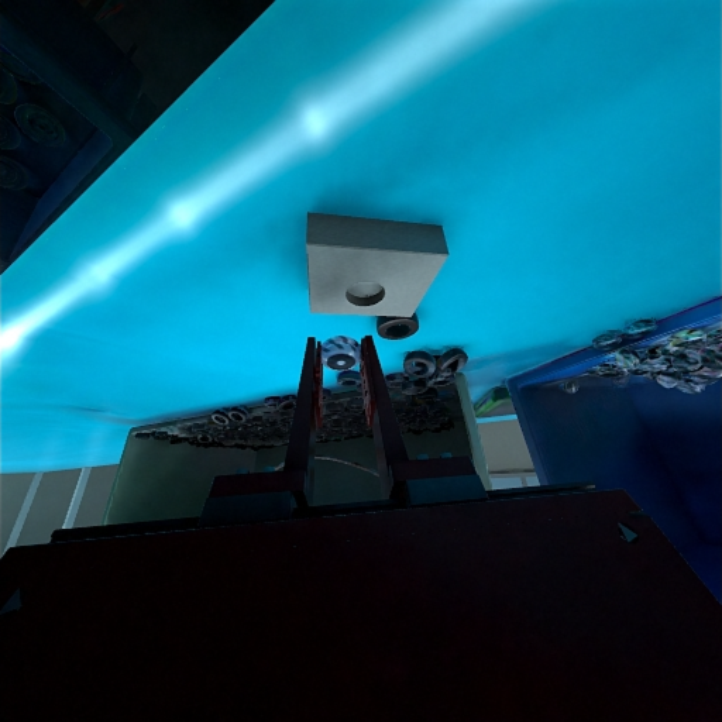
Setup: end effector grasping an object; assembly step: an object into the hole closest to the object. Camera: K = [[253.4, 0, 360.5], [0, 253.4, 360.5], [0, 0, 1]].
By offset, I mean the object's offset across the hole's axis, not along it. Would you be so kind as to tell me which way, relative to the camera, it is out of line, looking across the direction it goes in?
Away from the camera

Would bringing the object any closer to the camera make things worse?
No

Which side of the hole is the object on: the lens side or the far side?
the far side

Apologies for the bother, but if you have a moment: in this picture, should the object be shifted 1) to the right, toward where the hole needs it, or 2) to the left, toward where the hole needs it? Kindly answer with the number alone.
1

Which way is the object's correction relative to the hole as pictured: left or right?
Right

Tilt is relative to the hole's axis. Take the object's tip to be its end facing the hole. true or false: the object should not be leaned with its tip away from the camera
true

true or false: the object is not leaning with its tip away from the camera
false
